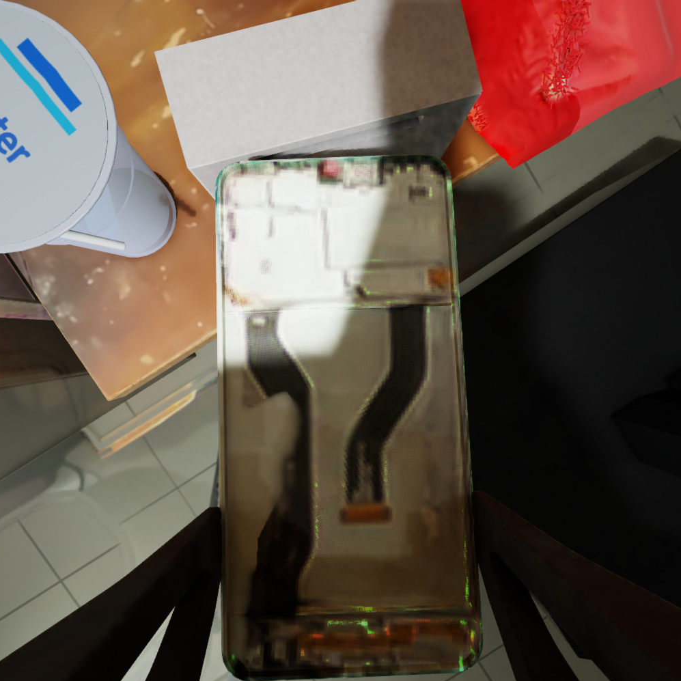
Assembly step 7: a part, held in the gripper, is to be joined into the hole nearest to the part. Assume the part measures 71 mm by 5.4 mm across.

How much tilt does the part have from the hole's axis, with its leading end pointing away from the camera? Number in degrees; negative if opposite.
9
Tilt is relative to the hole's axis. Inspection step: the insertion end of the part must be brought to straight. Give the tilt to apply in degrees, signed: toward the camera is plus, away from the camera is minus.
9°
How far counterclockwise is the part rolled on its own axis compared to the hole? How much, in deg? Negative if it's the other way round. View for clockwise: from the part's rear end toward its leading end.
1
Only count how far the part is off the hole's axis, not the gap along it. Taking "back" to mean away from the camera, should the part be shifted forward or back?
back
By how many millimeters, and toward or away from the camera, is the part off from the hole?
22 mm toward the camera.
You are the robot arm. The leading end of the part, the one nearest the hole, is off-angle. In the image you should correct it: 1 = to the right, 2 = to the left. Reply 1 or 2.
2
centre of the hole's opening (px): [327, 145]
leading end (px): [332, 161]
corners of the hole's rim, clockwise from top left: [228, 165], [424, 114], [420, 125], [233, 174]
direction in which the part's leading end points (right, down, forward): [-0.04, -1.00, 0.08]
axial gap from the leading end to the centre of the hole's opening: 16 mm
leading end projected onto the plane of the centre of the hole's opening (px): [319, 110]
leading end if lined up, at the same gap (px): [338, 187]
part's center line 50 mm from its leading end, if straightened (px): [374, 318]
